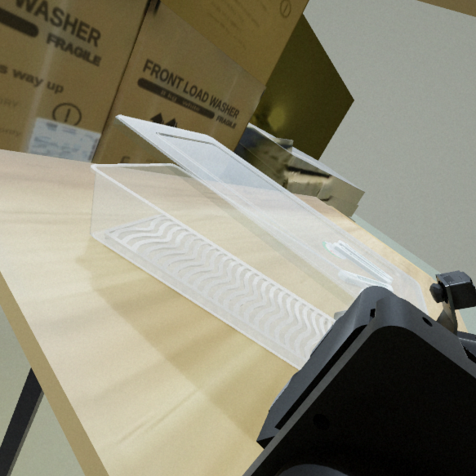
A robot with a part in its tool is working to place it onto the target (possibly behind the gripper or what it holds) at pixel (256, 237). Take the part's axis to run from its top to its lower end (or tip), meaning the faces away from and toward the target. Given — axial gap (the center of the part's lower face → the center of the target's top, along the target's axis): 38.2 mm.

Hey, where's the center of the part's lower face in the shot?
(279, 215)
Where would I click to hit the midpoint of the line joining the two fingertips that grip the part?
(383, 322)
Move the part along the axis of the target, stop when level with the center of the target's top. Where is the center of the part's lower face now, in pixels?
(259, 249)
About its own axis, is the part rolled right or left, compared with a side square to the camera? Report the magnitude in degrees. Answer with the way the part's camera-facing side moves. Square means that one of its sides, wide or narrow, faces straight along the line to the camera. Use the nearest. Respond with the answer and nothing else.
16° left
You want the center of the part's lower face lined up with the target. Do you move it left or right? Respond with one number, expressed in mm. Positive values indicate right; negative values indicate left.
-8.1
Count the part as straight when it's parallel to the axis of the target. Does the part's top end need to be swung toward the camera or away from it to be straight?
The top end needs to be swung away from the camera.
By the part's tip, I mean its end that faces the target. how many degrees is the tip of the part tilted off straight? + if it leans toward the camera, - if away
-3°
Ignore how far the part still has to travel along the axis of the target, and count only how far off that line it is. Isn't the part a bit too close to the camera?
Yes
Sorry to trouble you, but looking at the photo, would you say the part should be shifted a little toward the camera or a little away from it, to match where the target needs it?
away
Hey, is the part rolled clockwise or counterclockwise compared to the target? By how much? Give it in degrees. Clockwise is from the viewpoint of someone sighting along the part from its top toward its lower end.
10° clockwise
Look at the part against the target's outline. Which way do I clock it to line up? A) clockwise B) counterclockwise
B
